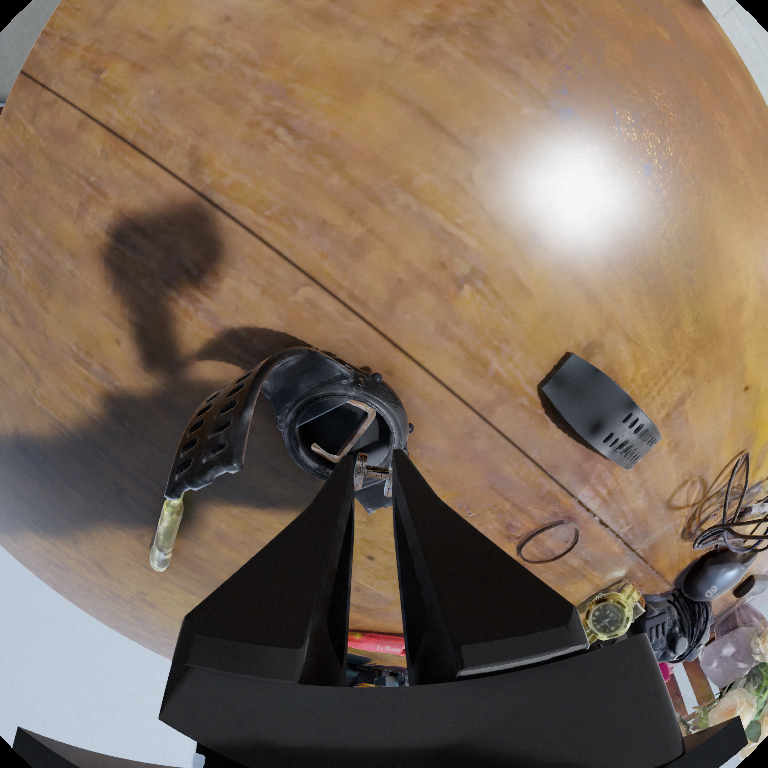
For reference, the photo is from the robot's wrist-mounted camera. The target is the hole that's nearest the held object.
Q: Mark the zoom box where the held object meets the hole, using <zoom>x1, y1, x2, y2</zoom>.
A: <zoom>230, 280, 510, 560</zoom>
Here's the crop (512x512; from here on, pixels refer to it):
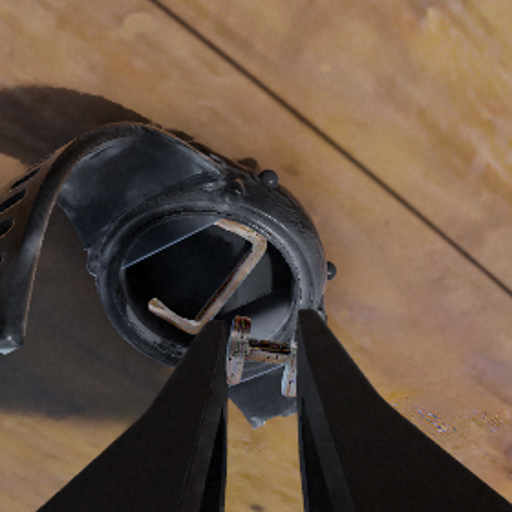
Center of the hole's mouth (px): [205, 294]
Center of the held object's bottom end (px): [266, 351]
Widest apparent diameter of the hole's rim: 179 px
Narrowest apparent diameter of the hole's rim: 142 px
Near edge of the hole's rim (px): [211, 216]
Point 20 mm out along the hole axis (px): [194, 361]
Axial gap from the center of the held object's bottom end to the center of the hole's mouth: 17 mm
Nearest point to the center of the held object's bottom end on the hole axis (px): [196, 350]
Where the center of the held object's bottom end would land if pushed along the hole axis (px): [268, 294]
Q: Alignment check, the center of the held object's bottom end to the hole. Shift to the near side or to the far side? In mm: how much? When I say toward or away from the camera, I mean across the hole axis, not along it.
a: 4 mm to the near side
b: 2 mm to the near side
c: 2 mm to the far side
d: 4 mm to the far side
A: c
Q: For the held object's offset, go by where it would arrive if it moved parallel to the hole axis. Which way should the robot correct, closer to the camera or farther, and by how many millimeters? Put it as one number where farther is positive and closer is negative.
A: +2 mm
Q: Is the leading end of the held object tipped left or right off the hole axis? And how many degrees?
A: Left, 1°
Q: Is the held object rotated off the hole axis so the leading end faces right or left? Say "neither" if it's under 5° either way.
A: neither
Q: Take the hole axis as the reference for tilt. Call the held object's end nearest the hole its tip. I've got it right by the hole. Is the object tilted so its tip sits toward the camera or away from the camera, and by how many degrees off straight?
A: Tip away from the camera, 7°
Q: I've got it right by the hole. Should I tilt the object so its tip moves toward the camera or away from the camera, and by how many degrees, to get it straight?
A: Tip toward the camera, 7°
